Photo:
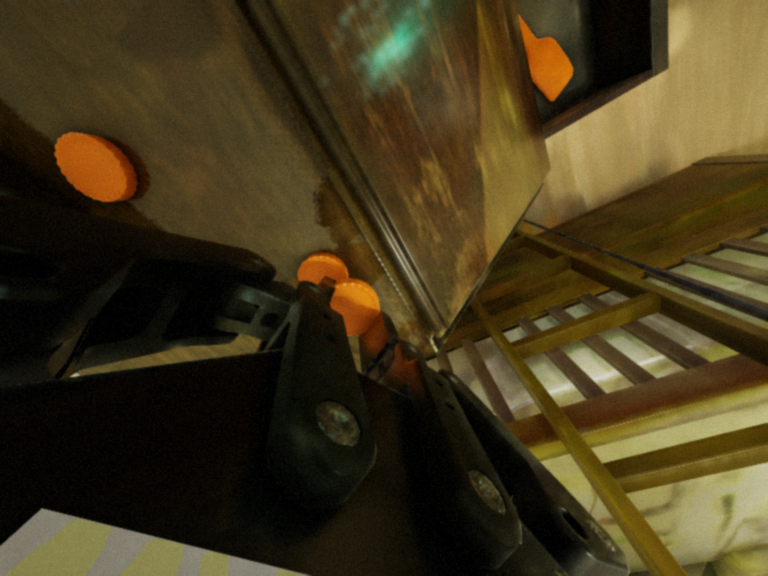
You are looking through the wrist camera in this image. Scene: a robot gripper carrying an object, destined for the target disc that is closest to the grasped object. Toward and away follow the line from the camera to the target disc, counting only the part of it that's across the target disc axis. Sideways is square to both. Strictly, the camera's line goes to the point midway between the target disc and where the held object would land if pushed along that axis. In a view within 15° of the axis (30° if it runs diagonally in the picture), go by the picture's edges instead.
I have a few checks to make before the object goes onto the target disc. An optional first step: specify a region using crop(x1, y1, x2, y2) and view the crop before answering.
crop(290, 180, 470, 360)
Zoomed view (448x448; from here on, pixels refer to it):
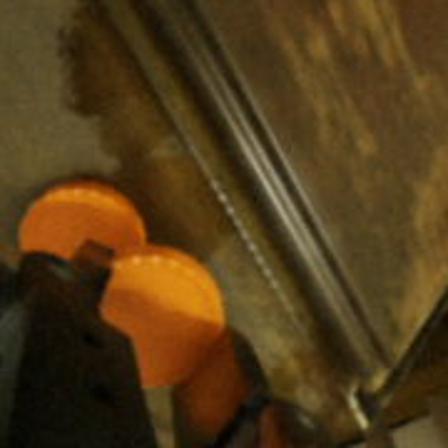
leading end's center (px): (151, 311)
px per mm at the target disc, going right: 4.0
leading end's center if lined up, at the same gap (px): (57, 292)
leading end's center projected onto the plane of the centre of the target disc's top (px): (161, 263)
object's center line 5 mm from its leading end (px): (149, 321)
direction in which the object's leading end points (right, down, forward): [-0.06, -0.37, 0.93]
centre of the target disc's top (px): (81, 247)
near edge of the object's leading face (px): (175, 248)
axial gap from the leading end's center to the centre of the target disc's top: 25.0 mm
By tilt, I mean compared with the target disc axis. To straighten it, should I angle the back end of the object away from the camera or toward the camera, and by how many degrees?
Away from the camera, 5 degrees
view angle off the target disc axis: 27°
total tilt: 5°
